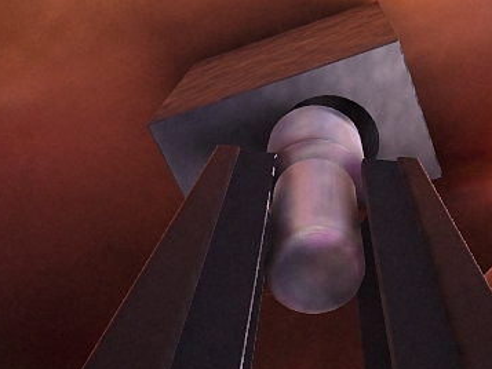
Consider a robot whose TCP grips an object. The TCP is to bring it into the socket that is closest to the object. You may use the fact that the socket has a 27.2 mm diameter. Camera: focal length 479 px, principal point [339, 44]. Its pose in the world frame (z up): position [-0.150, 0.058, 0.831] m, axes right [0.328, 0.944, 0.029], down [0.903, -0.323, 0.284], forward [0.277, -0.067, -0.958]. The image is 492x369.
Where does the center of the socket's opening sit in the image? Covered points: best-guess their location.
[327, 143]

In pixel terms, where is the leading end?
[314, 146]

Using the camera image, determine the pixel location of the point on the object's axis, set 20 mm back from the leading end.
[314, 189]

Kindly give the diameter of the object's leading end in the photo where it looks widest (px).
92

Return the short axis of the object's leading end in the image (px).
82

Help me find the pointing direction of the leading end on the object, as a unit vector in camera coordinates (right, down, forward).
[-0.05, -0.27, 0.96]

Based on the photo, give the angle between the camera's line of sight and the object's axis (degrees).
28

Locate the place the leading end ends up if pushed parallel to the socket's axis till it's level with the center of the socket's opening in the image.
[314, 145]

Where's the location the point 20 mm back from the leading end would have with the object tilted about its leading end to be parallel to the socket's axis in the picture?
[313, 190]

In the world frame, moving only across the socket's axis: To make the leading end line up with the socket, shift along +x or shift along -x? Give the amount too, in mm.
0.5 mm +x

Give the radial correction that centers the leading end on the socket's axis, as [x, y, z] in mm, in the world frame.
[0.5, 3.4, 0.0]

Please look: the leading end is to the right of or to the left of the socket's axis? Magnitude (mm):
3.3 mm left

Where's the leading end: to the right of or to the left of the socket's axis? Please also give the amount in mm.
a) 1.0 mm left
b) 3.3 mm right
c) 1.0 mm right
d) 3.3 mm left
d

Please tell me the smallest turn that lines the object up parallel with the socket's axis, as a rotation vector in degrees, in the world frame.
[1, 0, 0]

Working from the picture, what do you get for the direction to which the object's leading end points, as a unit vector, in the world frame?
[0.00, -0.02, -1.00]

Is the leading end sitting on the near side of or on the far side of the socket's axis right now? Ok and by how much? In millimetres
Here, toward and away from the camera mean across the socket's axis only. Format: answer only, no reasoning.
0.7 mm to the far side

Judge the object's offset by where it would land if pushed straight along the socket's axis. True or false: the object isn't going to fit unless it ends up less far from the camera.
True

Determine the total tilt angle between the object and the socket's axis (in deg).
1
